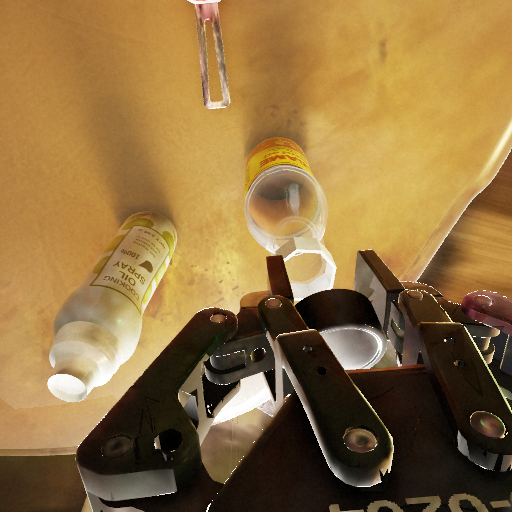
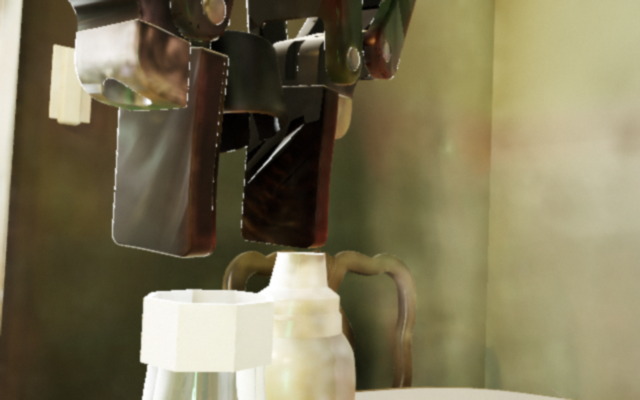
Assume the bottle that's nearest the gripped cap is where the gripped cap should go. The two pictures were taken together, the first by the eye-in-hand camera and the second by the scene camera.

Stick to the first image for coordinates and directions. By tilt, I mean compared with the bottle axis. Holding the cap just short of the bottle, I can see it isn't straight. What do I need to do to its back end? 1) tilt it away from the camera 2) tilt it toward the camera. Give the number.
2
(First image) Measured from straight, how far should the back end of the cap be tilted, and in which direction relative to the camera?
15°, toward the camera
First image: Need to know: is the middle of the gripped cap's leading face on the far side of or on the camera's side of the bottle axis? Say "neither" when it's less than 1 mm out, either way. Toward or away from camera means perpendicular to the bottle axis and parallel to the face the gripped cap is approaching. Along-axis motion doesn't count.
neither
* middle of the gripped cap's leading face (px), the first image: (328, 318)
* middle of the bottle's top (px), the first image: (305, 276)
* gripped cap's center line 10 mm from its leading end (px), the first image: (334, 339)
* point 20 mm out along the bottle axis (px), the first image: (311, 299)
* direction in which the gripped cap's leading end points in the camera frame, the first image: [-0.08, -0.66, 0.74]
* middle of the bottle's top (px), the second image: (211, 296)
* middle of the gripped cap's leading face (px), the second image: (211, 137)
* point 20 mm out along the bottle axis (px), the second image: (216, 208)
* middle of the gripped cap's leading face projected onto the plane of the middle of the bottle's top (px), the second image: (203, 298)
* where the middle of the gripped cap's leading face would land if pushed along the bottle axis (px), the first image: (314, 272)
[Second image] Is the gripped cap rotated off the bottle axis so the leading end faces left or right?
right
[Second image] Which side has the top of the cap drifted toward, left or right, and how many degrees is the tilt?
Left, 13°
